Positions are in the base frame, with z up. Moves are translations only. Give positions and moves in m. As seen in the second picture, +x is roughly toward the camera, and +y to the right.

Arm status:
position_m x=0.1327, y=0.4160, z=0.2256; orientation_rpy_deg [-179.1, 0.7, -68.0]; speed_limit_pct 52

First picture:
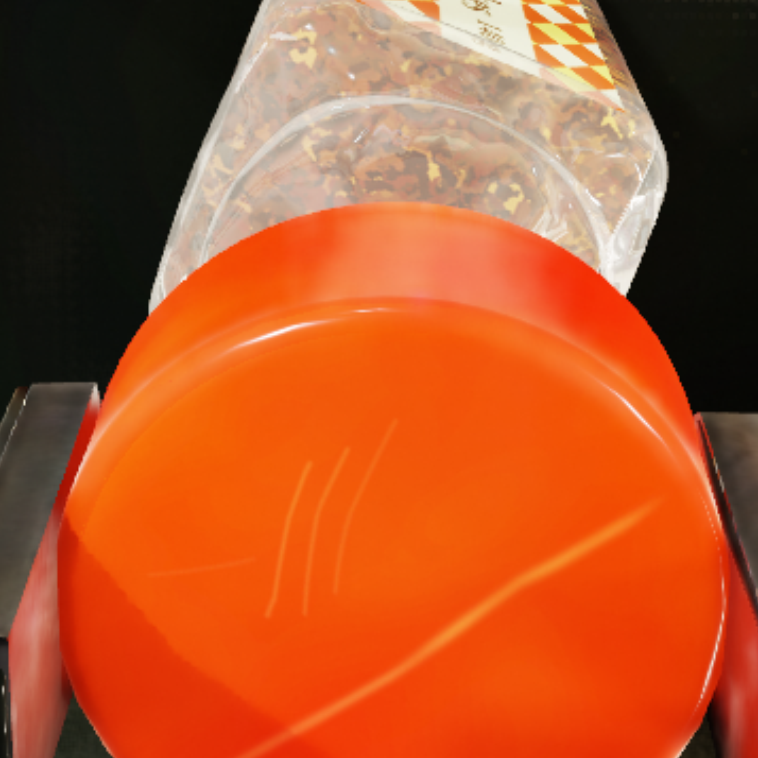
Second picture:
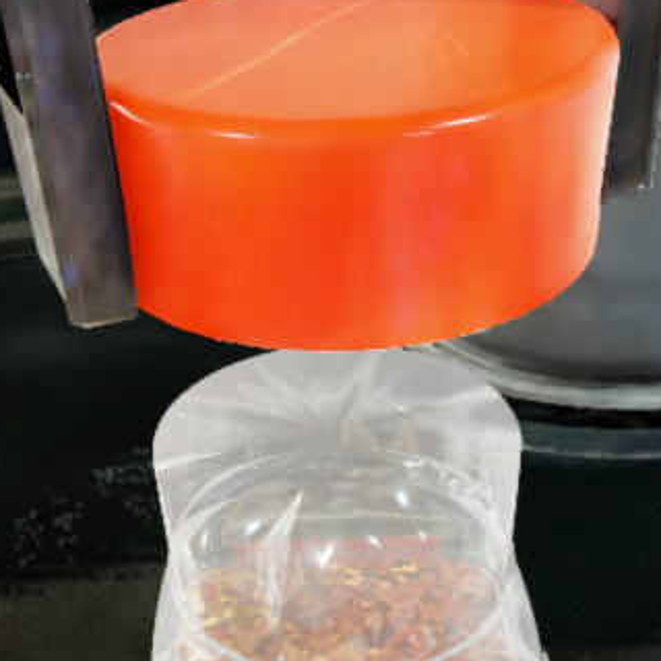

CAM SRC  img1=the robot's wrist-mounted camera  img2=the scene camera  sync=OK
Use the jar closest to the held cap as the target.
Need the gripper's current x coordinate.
0.1327
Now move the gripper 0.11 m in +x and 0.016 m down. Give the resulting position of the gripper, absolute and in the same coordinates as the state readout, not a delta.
x=0.2427, y=0.4160, z=0.2096
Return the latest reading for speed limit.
52%
